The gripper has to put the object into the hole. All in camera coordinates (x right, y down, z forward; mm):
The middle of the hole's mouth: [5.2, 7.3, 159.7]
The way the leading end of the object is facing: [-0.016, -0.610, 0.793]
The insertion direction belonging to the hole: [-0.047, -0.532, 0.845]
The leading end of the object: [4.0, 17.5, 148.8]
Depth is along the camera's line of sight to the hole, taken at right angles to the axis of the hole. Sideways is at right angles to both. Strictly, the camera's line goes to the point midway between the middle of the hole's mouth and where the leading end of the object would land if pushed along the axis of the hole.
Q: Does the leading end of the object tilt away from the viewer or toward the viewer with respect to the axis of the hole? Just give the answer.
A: Toward

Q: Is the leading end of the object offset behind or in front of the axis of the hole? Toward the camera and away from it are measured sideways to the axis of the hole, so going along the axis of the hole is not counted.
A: Behind

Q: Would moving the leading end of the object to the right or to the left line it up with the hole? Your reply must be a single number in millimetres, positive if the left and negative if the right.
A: -2
